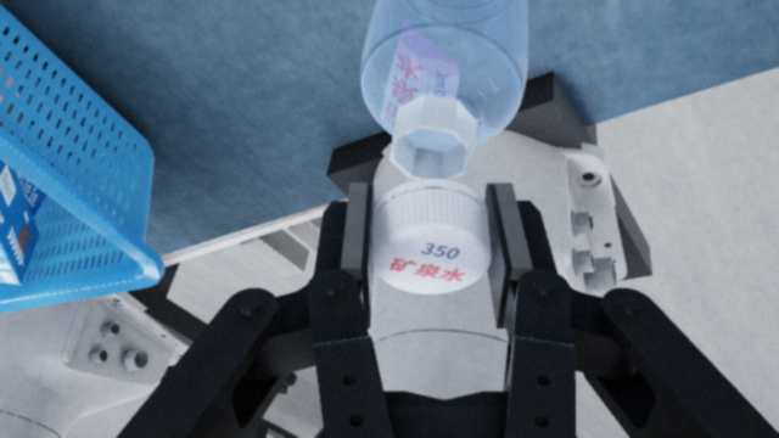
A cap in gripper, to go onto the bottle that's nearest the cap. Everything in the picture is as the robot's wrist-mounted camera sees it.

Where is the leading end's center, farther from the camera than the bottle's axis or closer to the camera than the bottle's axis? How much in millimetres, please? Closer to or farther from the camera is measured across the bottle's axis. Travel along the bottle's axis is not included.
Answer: Closer, 2.4 mm
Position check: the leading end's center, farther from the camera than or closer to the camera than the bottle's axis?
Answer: Closer
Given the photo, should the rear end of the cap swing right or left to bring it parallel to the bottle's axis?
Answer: Left
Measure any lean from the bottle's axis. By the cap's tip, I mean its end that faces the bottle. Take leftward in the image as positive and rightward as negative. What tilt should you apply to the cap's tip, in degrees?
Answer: -8°
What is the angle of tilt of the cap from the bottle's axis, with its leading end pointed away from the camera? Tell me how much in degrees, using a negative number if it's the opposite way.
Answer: 3
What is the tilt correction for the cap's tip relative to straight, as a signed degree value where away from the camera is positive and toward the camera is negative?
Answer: -3°
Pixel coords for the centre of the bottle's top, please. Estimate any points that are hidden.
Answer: (431, 155)
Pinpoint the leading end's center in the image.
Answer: (429, 216)
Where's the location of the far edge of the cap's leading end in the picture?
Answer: (425, 250)
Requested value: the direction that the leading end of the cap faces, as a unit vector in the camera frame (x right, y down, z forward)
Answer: [0.00, -0.78, 0.63]
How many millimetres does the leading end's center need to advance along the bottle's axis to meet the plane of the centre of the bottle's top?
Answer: 25.5 mm
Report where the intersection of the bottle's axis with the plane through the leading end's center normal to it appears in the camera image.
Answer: (421, 220)
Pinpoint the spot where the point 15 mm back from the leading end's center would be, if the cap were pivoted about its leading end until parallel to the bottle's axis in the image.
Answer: (424, 259)
